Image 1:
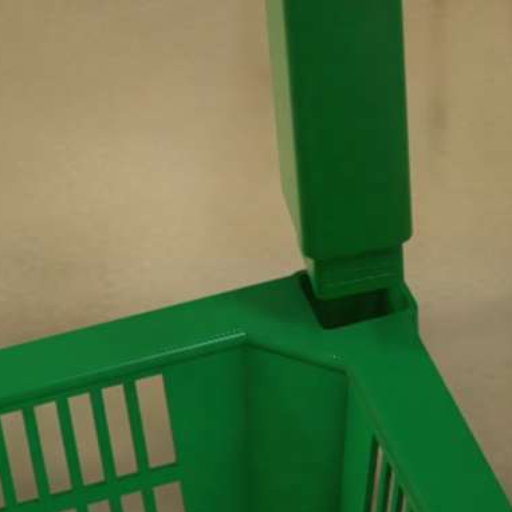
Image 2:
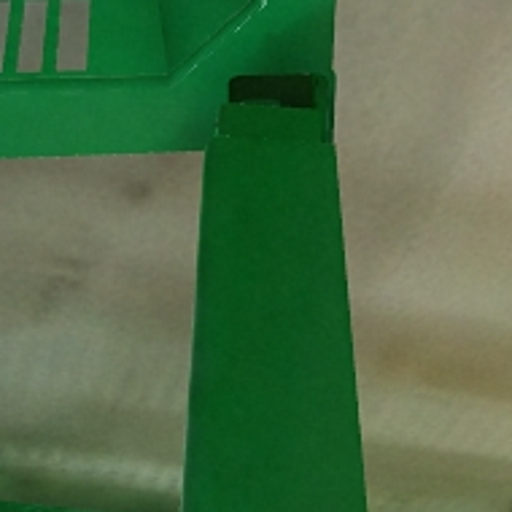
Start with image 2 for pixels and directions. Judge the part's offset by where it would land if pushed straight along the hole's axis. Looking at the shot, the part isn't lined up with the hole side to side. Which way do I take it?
Right
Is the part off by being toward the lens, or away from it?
Toward the lens, 1 mm.
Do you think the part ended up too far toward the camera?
Yes
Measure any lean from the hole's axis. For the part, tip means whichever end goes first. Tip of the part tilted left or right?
Right
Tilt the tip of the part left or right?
Left
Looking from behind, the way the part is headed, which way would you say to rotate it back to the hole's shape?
Counterclockwise.
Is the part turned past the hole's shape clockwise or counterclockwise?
clockwise
